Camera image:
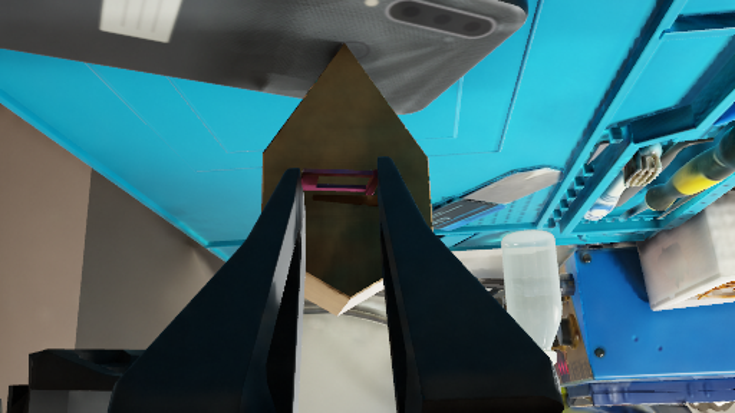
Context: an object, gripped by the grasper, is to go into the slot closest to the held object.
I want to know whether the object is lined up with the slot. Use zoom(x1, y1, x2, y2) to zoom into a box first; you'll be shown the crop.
zoom(250, 130, 420, 300)
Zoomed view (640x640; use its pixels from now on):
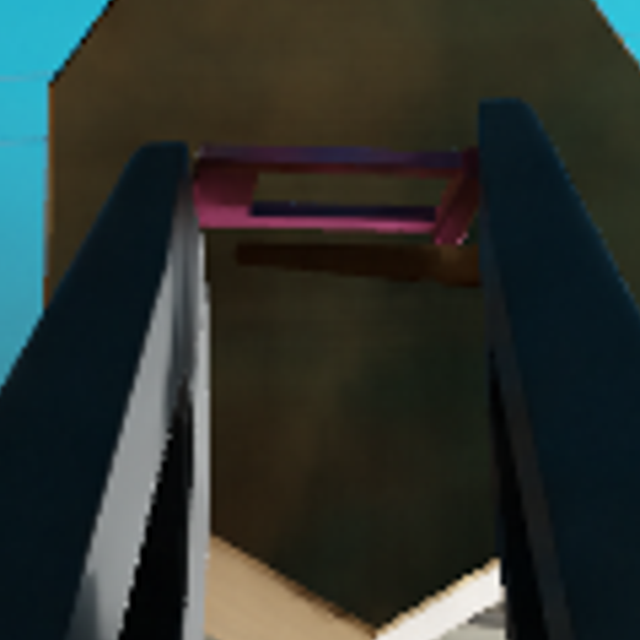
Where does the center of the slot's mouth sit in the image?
[369, 265]
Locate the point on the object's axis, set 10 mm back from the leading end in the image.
[342, 177]
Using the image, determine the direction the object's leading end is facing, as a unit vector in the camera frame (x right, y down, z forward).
[-0.17, 0.31, 0.94]
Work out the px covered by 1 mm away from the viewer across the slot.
13.0
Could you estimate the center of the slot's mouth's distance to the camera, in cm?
17.8 cm
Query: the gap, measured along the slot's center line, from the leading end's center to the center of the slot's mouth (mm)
11.1 mm
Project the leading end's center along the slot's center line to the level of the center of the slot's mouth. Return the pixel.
[306, 279]
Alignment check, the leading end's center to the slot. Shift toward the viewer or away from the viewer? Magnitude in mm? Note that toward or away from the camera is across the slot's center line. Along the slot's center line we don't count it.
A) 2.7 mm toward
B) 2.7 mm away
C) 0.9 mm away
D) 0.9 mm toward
B
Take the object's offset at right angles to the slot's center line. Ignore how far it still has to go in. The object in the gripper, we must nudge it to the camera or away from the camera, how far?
Away from the camera, 2.7 mm.
